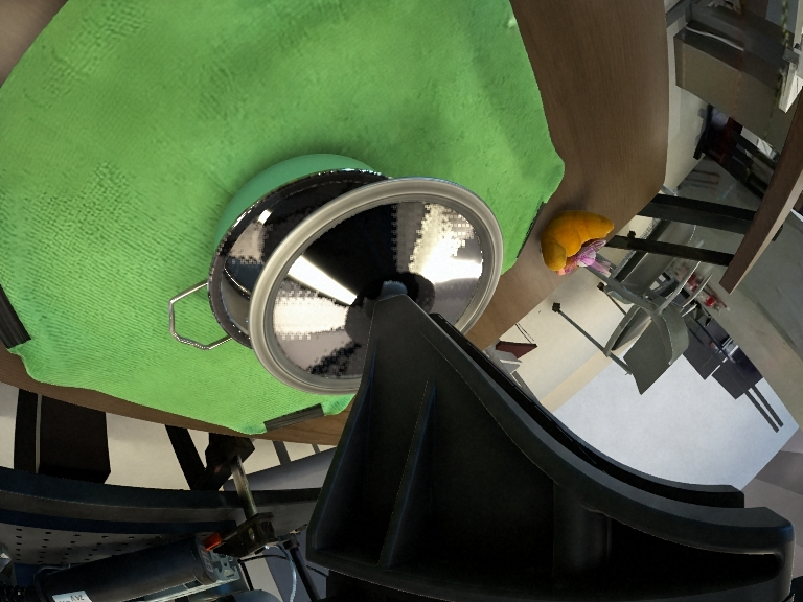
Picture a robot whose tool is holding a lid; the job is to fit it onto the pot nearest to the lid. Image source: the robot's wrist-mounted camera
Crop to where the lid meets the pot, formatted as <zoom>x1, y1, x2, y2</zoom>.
<zoom>120, 0, 610, 490</zoom>
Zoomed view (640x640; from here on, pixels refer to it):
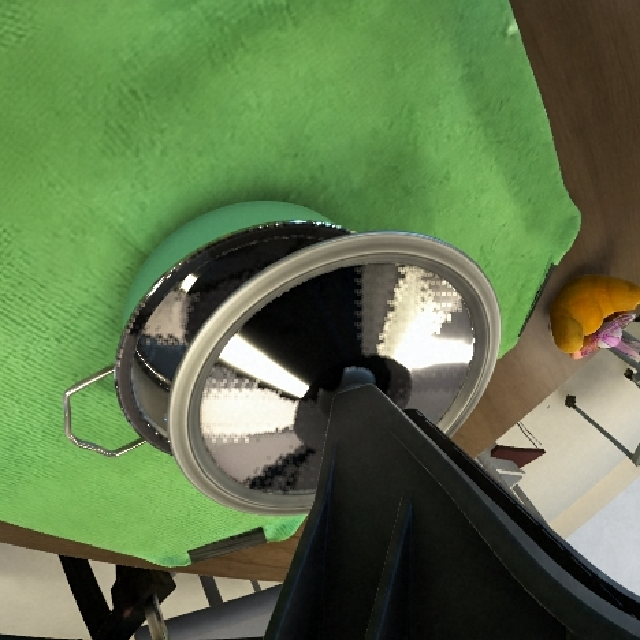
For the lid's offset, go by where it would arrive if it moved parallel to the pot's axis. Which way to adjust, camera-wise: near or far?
Far.
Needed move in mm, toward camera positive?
-6.1 mm
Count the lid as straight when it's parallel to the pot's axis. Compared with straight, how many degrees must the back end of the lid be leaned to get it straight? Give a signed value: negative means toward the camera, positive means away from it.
+5°
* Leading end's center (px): (348, 396)
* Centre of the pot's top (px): (271, 364)
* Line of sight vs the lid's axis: 49°
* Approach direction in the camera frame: [-0.45, -0.68, 0.57]
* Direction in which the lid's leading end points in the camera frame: [-0.43, -0.64, 0.64]
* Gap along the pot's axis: 30.1 mm
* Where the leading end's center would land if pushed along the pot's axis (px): (306, 329)
